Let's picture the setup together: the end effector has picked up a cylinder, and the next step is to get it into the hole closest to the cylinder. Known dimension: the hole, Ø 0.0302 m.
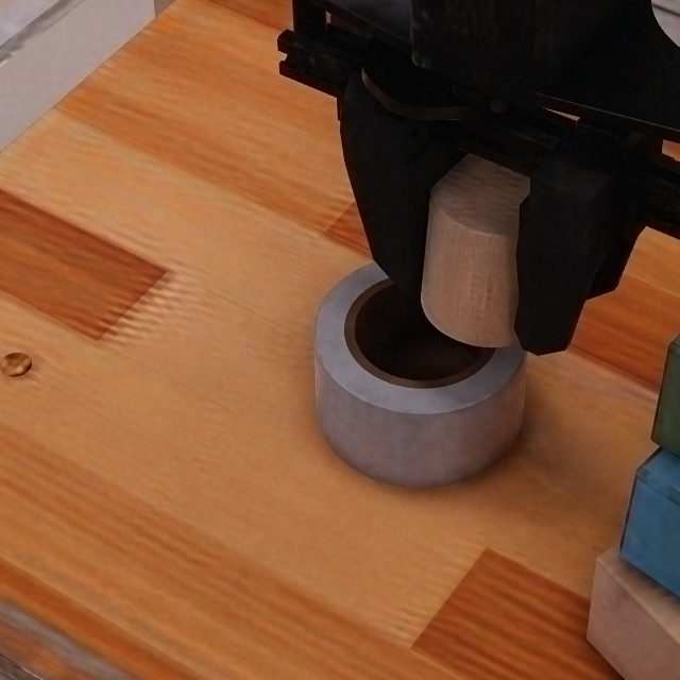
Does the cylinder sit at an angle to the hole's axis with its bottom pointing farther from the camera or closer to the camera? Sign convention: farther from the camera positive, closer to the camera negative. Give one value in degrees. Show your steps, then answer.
If it were straight, the cylinder would be seen about 43° from end-on
It's seen about 48° from end-on
Its top leans 48 - 43 = 5° farther from the camera, so its bottom points closer to the camera
Answer: -5
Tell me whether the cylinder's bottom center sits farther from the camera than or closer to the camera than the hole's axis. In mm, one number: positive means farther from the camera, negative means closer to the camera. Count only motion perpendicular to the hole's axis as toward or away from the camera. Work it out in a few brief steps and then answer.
Bottom at (486, 304), hole at (421, 329)
Gap along the axis ≈ 17.2 mm
Pushed straight in, it lands at (483, 357)
Its miss has a component of 25.7 px closer to the camera
Scale that way ≈ 3.37 px/mm
Offset = 25.7 / 3.37 = 7.6 mm
Answer: -7.6
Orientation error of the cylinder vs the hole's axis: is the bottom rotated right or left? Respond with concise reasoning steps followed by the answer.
Bottom at (486, 304)
30 mm back along its center line: (500, 194)
If it were straight, that would be at (493, 202)
The difference has a component of 6.5 px right
At about 4.98 px/mm, that's 6.5 / 4.98 = 1.3 mm
Its top leans asin(1.3 / 30) = 2° that way, so its bottom points left
Answer: Left
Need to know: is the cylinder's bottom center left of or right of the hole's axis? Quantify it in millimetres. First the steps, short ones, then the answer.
Bottom at (486, 304), hole at (421, 329)
Gap along the axis ≈ 17.2 mm
Pushed straight in, it lands at (483, 357)
Its miss has a component of 63.0 px right
Scale that way ≈ 4.54 px/mm
Offset = 63.0 / 4.54 = 13.9 mm
Answer: 13.9 mm right
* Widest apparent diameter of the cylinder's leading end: 133 px
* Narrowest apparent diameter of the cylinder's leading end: 89 px
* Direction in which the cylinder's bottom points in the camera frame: [-0.04, 0.73, 0.69]
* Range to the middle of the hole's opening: 42.9 cm
